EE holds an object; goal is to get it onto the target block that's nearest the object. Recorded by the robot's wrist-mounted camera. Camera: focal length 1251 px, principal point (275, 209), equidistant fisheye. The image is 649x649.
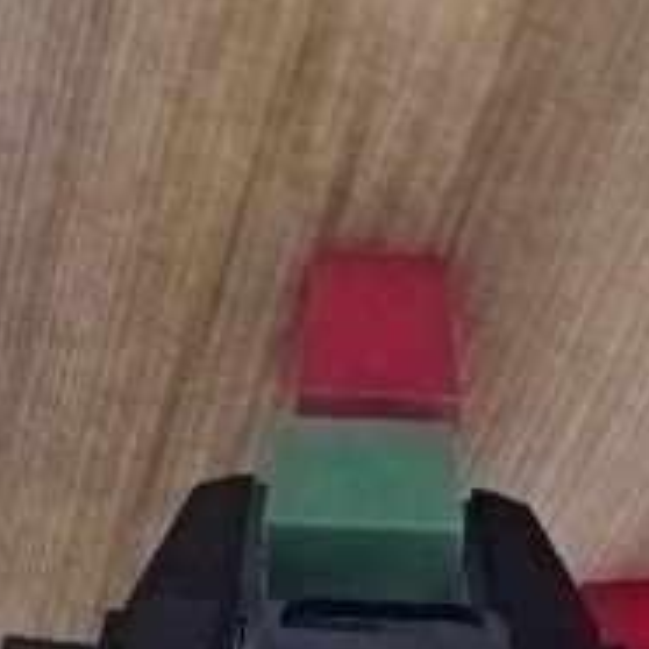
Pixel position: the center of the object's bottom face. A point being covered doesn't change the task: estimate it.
(362, 489)
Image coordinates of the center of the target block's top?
(374, 463)
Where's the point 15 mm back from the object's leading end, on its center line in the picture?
(361, 542)
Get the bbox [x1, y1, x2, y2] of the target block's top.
[291, 388, 463, 532]
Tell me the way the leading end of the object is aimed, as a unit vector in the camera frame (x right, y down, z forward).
[0.07, -0.37, 0.92]
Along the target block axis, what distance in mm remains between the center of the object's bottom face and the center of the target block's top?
10.9 mm
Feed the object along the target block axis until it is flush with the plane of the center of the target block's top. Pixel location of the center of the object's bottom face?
(363, 454)
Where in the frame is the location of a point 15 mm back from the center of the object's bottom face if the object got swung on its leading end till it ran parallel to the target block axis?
(360, 542)
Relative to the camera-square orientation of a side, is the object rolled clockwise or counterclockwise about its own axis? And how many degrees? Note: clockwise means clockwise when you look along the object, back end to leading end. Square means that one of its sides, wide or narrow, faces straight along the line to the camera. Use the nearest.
1° clockwise
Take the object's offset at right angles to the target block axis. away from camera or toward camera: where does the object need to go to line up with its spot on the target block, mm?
away from camera, 1.7 mm
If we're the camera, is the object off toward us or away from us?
toward us
